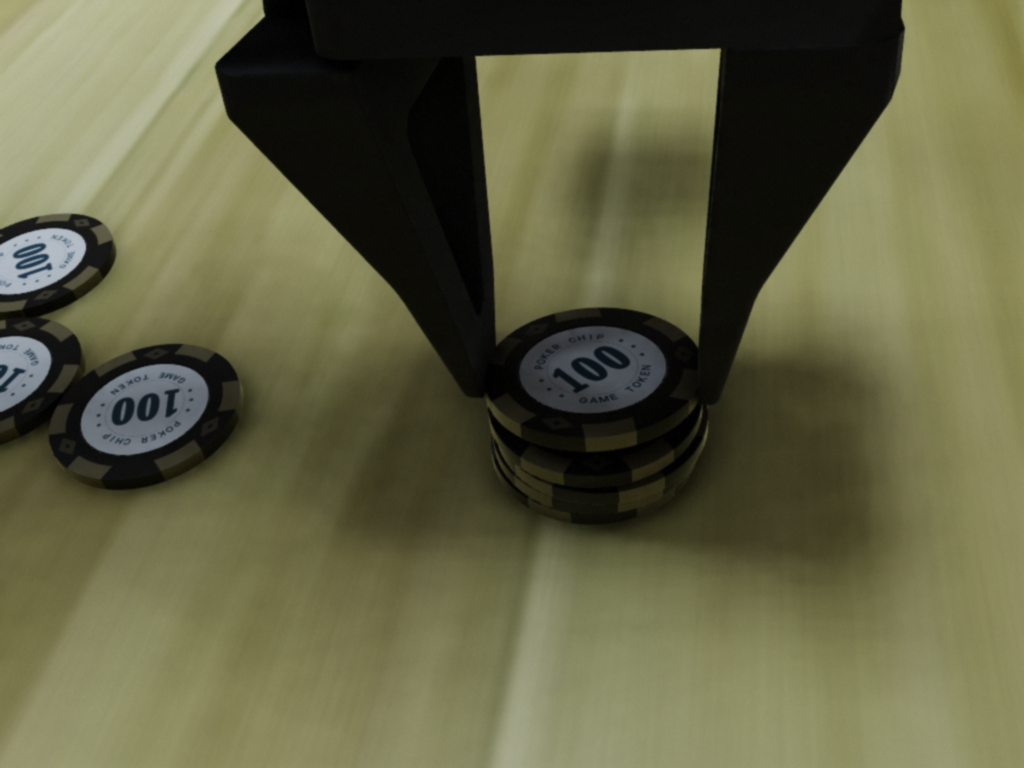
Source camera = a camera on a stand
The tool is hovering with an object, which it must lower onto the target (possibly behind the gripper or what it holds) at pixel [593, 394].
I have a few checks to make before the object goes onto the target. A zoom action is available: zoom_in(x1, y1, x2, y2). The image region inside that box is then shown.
zoom_in(500, 200, 910, 610)
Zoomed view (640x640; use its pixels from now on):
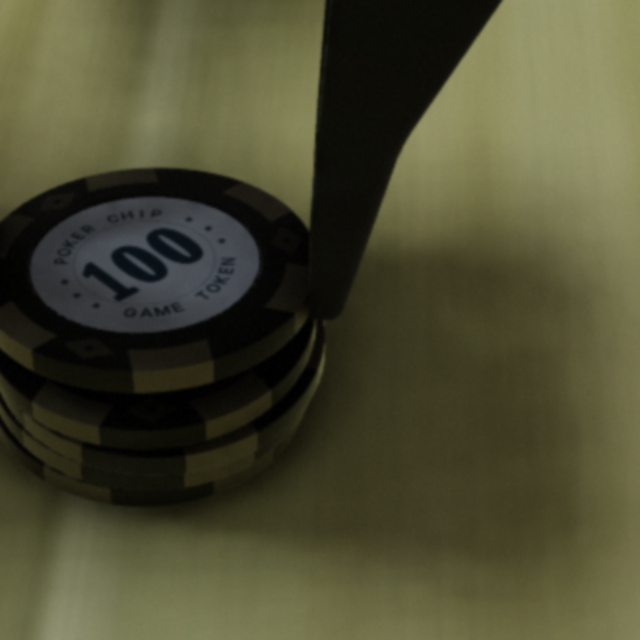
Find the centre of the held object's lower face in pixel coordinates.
(145, 283)
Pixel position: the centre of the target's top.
(146, 303)
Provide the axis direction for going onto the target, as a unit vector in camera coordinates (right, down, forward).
[0.10, 0.72, 0.69]
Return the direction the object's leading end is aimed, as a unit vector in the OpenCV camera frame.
[0.10, 0.80, 0.60]
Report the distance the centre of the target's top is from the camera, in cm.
20.3 cm
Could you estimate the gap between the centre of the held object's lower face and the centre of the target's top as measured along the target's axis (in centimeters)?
0.37 cm
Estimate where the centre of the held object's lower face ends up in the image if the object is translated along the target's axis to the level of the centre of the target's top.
(146, 305)
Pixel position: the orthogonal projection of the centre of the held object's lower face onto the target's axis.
(145, 281)
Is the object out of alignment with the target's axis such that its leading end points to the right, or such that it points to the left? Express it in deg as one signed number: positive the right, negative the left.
0
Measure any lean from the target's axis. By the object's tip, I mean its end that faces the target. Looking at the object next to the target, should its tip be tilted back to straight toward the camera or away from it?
Its tip should be tilted back away from the camera.
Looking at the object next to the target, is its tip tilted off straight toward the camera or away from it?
Its tip is tilted off toward the camera.
